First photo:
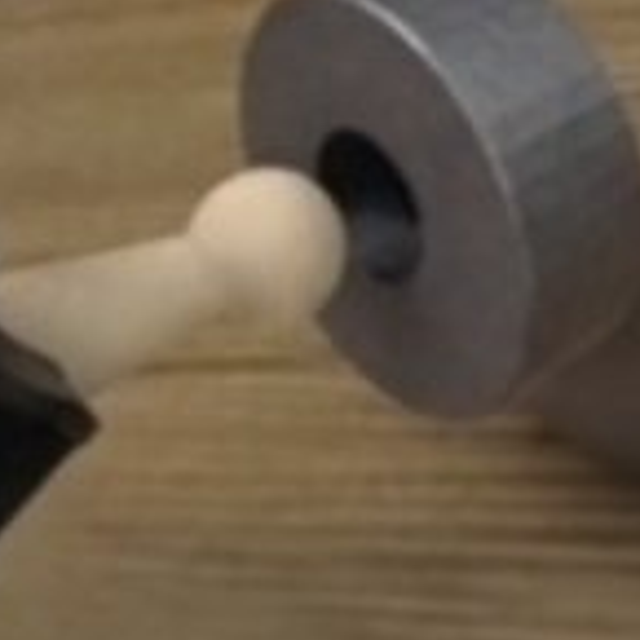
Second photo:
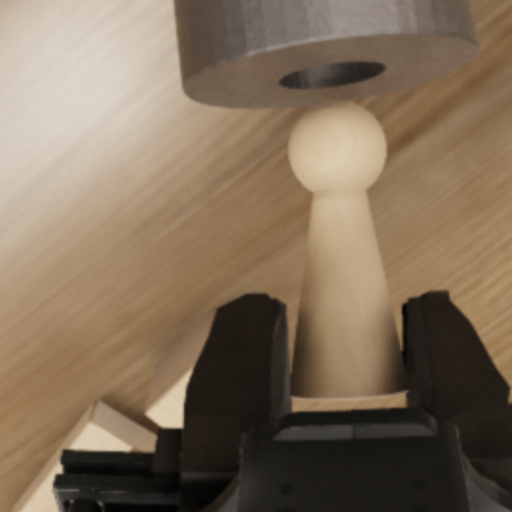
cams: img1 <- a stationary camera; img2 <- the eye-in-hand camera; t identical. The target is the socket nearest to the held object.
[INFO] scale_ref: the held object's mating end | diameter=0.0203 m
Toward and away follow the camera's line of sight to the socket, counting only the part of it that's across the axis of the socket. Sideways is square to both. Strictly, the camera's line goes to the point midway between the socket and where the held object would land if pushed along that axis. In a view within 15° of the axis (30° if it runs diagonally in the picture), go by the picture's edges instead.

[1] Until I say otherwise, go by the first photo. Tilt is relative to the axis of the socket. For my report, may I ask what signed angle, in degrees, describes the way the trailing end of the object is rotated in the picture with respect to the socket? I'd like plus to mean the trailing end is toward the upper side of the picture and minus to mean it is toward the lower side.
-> +4°

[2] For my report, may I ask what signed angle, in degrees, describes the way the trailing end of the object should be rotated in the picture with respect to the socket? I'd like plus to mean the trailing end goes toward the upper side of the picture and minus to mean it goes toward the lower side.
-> -4°

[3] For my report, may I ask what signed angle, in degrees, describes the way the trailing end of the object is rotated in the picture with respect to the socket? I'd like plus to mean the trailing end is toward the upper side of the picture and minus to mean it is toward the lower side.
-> +4°

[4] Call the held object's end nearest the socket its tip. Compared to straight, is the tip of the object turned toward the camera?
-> Yes
